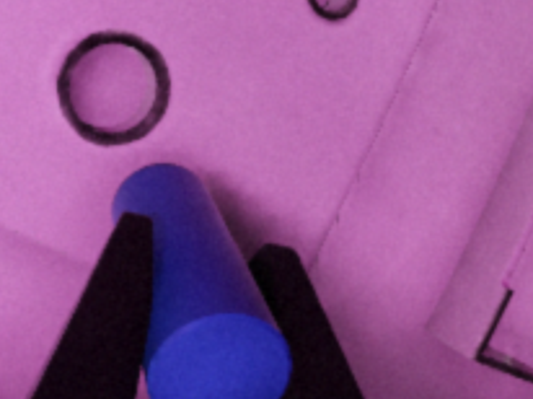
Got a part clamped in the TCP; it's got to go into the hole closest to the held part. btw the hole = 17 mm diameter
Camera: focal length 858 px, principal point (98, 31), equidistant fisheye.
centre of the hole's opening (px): (113, 88)
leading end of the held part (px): (161, 209)
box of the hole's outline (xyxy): [69, 43, 157, 133]
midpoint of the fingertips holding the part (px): (188, 246)
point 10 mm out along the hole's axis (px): (126, 94)
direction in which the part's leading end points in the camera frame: [-0.06, -0.18, 0.98]

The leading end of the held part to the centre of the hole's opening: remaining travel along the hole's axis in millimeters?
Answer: Can't tell exactly when looking along the axis: roughly 16 to 33 mm. A side view would settle it.
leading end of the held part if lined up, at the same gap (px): (154, 108)
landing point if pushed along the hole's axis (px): (119, 172)

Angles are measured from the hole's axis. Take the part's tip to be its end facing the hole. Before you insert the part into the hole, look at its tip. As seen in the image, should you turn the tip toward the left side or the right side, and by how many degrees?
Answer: The left side, 8.1 degrees

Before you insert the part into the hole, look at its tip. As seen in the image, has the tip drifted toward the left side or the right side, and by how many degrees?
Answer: The right side, 8.1 degrees

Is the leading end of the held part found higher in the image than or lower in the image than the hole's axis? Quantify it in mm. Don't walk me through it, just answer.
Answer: lower, 16 mm

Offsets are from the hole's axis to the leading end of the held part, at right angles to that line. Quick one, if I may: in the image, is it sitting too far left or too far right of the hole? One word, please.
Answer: right

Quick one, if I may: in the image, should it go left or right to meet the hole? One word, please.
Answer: left

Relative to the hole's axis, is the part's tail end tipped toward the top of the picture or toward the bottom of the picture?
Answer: down
